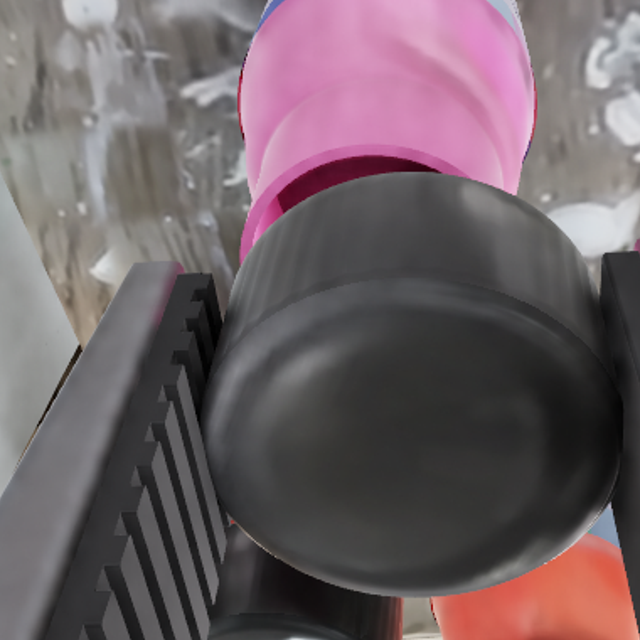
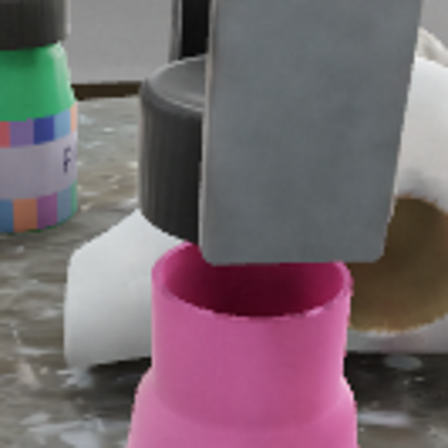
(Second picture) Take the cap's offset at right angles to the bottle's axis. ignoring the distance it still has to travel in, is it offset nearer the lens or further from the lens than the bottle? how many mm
further from the lens, 4.2 mm
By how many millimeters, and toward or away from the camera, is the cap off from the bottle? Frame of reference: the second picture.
4.2 mm away from the camera.
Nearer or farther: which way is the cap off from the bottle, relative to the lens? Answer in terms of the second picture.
Farther
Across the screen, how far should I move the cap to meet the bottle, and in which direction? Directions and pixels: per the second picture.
1.2 mm to the left
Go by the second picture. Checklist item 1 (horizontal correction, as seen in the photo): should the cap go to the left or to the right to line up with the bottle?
Left
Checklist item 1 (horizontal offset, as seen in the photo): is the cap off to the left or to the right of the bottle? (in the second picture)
Right
